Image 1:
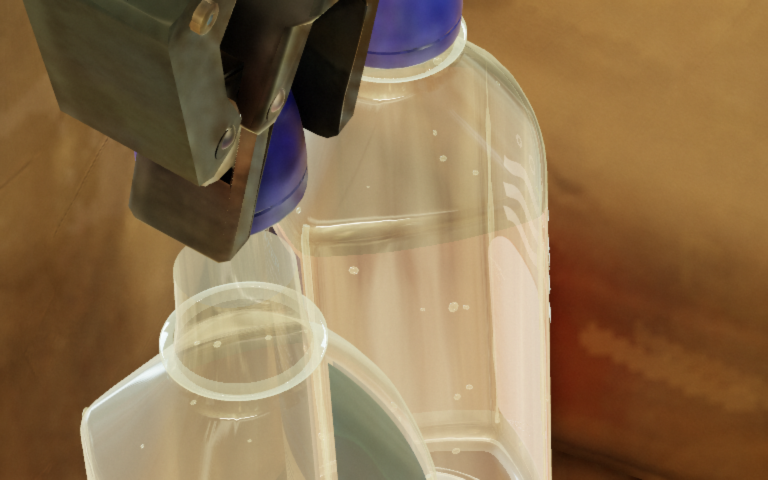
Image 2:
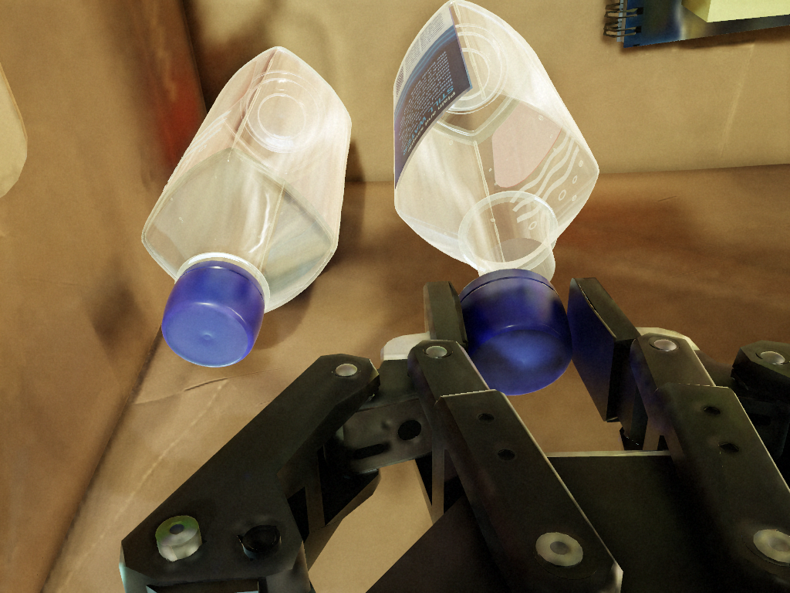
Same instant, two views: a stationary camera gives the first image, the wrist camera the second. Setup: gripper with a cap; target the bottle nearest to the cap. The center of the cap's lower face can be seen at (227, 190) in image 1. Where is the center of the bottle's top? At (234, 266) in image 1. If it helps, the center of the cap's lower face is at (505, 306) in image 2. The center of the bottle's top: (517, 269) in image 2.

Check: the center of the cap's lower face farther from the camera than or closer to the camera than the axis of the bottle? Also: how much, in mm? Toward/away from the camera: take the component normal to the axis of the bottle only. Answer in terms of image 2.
2 mm farther

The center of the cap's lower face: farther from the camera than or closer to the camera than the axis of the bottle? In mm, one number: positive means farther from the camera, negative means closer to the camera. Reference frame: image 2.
2

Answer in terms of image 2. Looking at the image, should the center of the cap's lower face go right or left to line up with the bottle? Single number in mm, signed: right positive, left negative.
6

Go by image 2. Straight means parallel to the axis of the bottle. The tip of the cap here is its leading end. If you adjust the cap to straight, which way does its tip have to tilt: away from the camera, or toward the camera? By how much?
Away from the camera, 3.7 degrees

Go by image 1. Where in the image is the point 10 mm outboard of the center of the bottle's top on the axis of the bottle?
(230, 225)

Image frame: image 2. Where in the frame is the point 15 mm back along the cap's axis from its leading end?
(513, 345)

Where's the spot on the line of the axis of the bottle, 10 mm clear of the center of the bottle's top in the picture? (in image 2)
(522, 290)

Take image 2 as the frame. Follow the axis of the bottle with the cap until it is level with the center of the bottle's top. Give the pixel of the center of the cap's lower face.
(498, 279)

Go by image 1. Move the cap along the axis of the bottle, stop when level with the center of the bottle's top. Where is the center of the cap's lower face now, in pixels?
(234, 244)

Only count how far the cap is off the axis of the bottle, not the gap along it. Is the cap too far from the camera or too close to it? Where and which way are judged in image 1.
Too far from the camera, by 6 mm.

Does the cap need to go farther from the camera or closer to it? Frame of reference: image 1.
Closer to the camera, by 6 mm.
